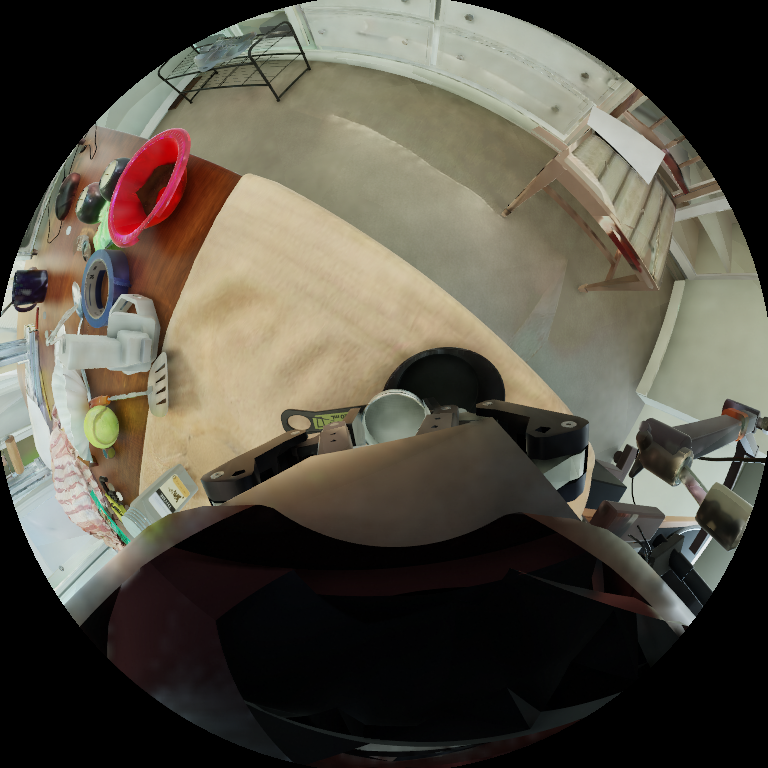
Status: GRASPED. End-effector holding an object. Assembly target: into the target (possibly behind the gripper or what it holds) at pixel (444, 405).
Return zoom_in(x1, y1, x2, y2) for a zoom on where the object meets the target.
zoom_in(200, 270, 550, 620)
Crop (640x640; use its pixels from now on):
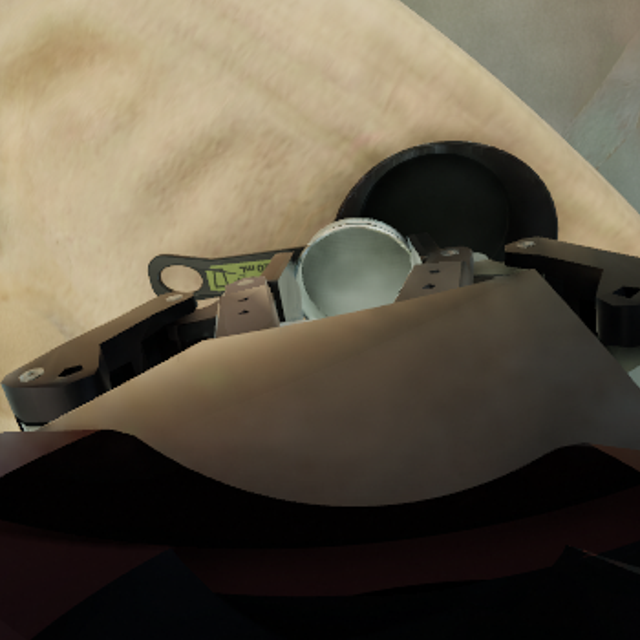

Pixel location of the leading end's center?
[358, 273]

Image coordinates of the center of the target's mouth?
[447, 248]

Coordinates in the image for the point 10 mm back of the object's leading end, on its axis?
[358, 284]

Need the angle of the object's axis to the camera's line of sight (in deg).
22°

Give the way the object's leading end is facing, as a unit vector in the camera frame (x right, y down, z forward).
[0.06, -0.25, 0.97]

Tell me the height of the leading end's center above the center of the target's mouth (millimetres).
15 mm

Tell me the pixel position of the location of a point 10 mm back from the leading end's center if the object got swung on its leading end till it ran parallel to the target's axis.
[358, 283]

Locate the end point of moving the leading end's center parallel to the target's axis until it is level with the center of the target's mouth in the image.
[359, 259]

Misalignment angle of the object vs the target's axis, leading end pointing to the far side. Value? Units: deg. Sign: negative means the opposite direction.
-1
